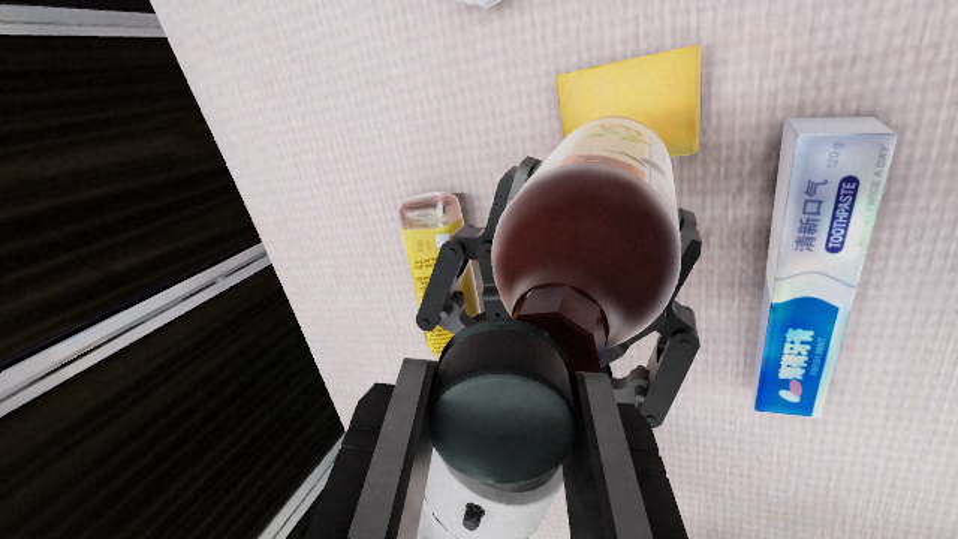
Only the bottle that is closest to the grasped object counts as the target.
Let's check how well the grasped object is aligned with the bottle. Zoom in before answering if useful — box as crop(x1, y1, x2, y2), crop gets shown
crop(350, 200, 650, 500)
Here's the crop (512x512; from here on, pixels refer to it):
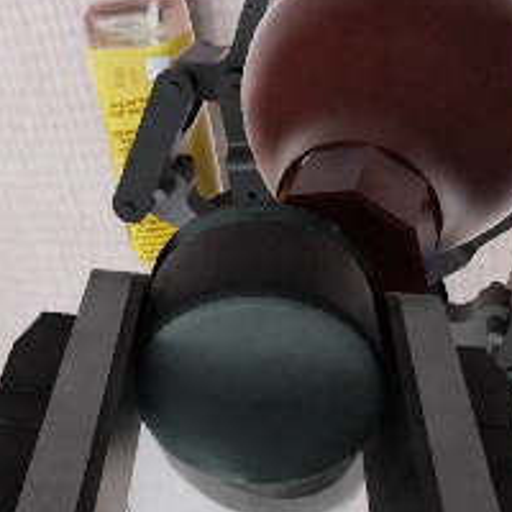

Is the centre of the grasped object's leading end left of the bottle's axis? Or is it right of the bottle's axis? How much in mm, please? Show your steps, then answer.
Leading end at (260,298), bottle at (340,262)
Gap along the axis ≈ 8.0 mm
Pushed straight on, it lands at (276,262)
Its miss has a component of 59.8 px left
Scale that way ≈ 7.32 px/mm
Offset = 59.8 / 7.32 = 8.2 mm
Answer: 8.2 mm left

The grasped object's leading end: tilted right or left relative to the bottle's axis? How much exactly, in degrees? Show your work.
Leading end at (260,298)
10 mm back along its center line: (259,351)
If it were straight, that would be at (237,351)
The difference has a component of 20.2 px right
At about 8.4 px/mm, that's 20.2 / 8.4 = 2.4 mm
Its back end leans asin(2.4 / 10) = 14° that way, so its leading end points left
Answer: 14° left

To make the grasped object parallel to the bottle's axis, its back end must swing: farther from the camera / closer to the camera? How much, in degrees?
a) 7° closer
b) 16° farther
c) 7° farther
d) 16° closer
c

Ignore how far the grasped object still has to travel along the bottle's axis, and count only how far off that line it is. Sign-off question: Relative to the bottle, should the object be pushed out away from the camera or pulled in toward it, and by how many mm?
In toward the camera, 4.1 mm

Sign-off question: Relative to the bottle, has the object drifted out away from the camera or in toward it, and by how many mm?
Out away from the camera, 4.1 mm

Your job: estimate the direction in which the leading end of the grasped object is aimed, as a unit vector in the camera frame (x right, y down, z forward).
[0.06, -0.41, 0.91]
